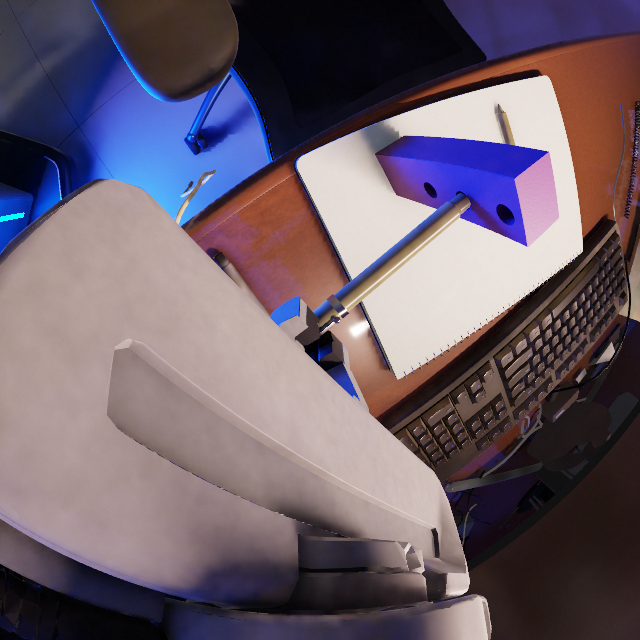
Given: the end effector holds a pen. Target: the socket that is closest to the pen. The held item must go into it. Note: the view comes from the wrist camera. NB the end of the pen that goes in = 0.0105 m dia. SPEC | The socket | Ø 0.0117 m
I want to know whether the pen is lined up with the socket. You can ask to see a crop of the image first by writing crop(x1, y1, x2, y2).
crop(400, 170, 500, 270)
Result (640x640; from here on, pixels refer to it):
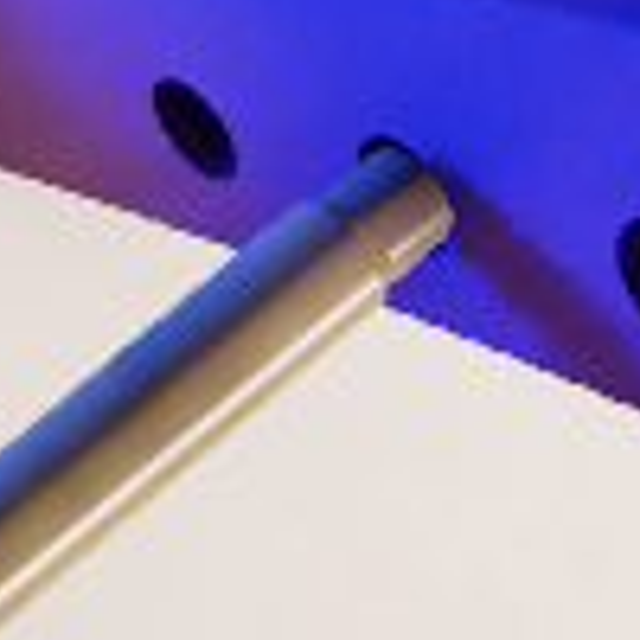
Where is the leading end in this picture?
(415, 190)
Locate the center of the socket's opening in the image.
(407, 194)
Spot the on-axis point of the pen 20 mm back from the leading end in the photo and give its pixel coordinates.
(254, 326)
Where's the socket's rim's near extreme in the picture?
(435, 174)
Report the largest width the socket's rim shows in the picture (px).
141
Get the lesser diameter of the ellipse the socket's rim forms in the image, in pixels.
68
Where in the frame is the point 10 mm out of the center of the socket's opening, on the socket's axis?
(328, 254)
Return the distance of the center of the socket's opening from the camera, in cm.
18.2 cm
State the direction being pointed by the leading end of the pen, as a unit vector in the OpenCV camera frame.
[0.76, -0.64, -0.07]
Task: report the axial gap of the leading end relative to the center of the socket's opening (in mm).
1
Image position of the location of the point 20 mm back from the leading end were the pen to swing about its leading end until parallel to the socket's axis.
(248, 315)
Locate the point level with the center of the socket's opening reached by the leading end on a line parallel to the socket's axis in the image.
(427, 181)
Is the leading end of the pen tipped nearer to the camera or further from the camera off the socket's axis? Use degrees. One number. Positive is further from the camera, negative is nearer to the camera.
-1.3
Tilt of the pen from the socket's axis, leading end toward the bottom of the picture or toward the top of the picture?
up
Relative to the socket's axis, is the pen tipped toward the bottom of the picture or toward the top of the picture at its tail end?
down
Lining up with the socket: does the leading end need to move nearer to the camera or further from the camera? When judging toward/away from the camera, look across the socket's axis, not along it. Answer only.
further
